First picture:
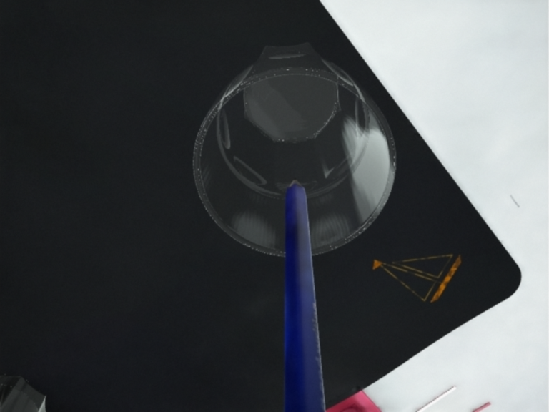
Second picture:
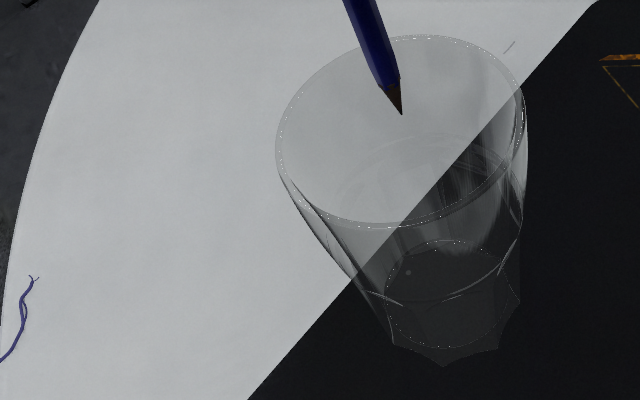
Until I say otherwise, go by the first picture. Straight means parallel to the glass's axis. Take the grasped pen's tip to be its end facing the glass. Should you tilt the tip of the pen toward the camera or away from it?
toward

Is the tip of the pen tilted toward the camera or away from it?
away

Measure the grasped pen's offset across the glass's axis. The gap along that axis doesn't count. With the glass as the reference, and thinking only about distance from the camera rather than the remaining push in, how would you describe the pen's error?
Further from the camera than the target

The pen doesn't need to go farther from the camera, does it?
No, it doesn't.

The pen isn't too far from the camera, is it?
Yes, it is.
